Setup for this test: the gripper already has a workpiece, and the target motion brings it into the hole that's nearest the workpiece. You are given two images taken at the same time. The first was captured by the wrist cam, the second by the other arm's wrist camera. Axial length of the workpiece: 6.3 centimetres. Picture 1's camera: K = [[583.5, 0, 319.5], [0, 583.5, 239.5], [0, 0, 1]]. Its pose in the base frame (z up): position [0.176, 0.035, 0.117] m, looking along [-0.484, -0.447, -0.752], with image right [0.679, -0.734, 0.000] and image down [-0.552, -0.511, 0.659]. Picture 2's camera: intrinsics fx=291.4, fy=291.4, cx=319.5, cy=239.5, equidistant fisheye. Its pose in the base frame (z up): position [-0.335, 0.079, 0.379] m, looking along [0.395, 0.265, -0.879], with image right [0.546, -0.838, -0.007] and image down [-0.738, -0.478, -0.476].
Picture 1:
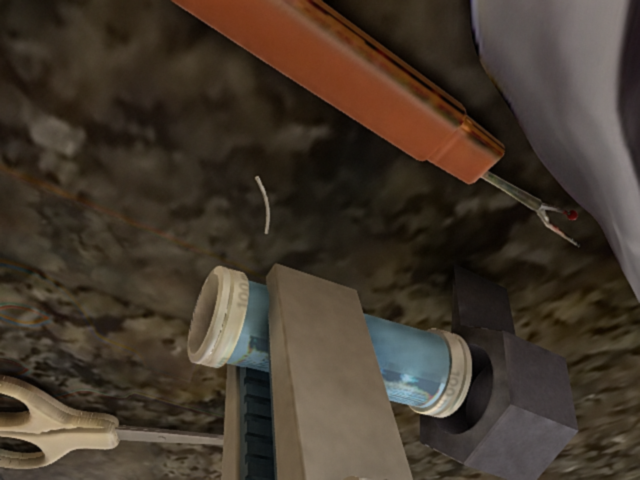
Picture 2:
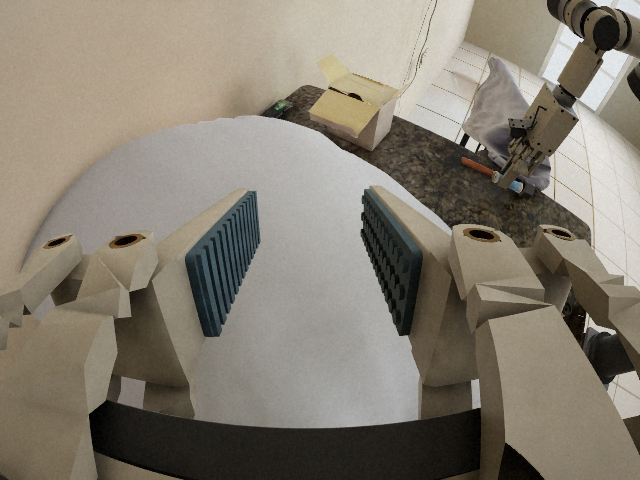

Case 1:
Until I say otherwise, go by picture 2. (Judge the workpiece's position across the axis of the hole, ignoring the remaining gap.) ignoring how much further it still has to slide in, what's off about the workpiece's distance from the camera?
it's too far
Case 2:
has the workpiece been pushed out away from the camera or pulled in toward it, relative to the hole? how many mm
pushed out away from the camera, 1 mm
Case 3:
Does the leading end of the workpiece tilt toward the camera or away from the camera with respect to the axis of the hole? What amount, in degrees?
6° away
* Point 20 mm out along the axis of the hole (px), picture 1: (390, 361)
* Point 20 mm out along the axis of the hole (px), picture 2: (513, 183)
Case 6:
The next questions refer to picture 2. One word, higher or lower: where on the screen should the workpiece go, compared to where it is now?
higher
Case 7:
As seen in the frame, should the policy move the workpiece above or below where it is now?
Above
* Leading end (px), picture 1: (445, 375)
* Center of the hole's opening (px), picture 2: (522, 187)
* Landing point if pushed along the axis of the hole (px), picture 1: (454, 378)
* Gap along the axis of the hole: 3 mm
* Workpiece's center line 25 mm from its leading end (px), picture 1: (355, 352)
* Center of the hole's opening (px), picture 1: (459, 388)
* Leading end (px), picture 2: (520, 188)
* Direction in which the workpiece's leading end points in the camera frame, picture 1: [0.89, 0.29, 0.36]
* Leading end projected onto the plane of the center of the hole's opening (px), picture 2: (521, 188)
